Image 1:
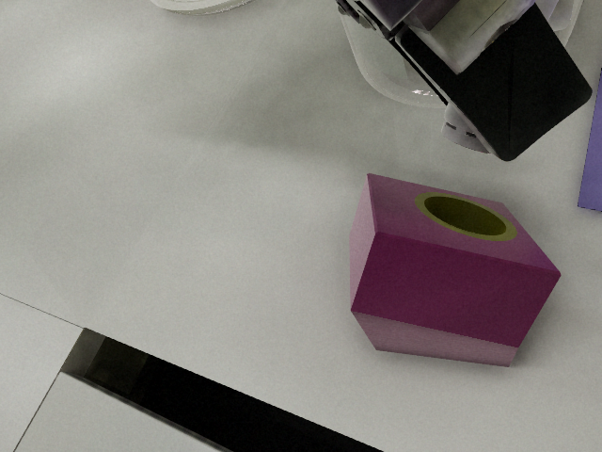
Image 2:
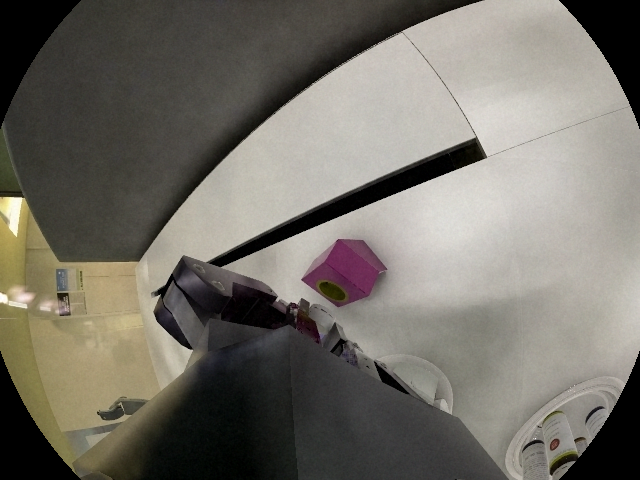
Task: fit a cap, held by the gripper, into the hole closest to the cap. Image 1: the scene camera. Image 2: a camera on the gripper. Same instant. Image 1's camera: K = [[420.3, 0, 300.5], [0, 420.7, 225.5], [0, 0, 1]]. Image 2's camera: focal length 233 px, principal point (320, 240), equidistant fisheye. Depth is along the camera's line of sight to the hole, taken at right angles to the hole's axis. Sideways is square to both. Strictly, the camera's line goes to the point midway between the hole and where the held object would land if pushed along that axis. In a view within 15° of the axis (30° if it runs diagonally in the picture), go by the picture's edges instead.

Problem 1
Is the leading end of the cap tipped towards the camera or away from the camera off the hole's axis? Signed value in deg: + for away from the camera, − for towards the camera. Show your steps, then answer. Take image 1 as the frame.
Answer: If it were straight, the cap would be seen about 79° from end-on
It's seen about 78° from end-on
Its back end leans 79 - 78 = 1° towards the camera, so its leading end points away from the camera
Answer: 1
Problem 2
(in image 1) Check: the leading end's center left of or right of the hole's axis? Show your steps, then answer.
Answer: Leading end at (480, 142), hole at (464, 214)
Gap along the axis ≈ 20.2 mm
Pushed straight in, it lands at (452, 210)
Its miss has a component of 12.7 px left
Scale that way ≈ 3.73 px/mm
Offset = 12.7 / 3.73 = 3.4 mm
Answer: Left
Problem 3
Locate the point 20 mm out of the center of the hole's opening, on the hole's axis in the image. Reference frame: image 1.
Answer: (493, 146)
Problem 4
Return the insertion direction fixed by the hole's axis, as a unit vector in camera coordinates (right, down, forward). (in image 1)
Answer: [-0.20, 0.87, 0.46]
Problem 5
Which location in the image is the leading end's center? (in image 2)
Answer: (323, 312)
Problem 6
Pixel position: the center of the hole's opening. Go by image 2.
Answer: (332, 291)
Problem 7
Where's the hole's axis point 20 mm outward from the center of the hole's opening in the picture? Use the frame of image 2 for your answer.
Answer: (320, 312)
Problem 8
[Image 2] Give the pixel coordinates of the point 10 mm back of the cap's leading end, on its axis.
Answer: (316, 322)
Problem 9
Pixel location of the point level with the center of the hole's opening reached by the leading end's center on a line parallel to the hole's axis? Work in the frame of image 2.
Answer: (334, 291)
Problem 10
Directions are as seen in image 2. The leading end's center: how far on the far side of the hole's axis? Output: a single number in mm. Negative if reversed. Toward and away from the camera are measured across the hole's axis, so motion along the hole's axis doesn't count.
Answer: -2.9
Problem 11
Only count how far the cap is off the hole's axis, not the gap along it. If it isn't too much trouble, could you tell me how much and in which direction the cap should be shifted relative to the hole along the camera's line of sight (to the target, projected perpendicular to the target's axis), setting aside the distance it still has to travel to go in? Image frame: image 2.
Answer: 2.9 mm away from the camera
